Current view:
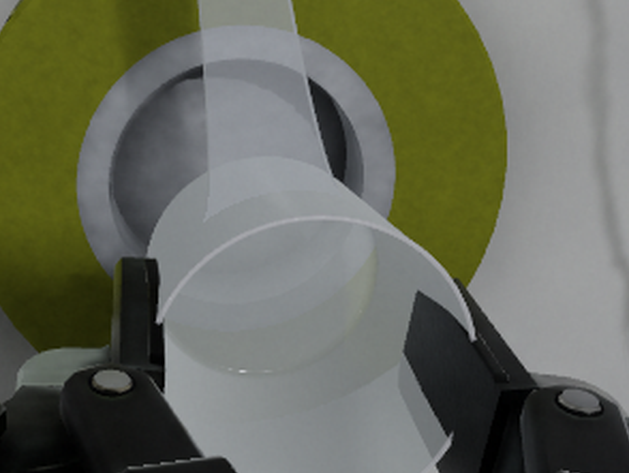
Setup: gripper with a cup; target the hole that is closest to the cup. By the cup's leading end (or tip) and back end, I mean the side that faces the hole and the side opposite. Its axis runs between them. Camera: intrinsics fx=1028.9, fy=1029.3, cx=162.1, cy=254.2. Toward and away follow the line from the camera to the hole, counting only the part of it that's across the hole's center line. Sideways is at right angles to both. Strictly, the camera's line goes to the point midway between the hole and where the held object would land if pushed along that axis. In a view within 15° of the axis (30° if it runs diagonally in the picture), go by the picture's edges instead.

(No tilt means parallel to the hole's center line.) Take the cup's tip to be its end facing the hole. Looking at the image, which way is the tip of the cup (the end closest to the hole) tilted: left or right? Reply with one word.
left

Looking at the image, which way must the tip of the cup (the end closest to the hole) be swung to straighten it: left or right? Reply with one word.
right

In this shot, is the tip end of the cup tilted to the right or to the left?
It's tilted to the left.

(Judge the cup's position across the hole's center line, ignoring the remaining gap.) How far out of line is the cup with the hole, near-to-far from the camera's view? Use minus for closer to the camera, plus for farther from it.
+12.6 mm

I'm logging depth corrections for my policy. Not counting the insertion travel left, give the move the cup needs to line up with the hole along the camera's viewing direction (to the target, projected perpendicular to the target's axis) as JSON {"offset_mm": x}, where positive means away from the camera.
{"offset_mm": -12.6}

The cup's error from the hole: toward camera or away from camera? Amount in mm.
Away from camera, 12.6 mm.

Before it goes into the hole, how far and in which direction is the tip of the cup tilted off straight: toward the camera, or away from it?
4° away from the camera

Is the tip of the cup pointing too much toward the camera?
No

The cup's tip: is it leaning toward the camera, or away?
away
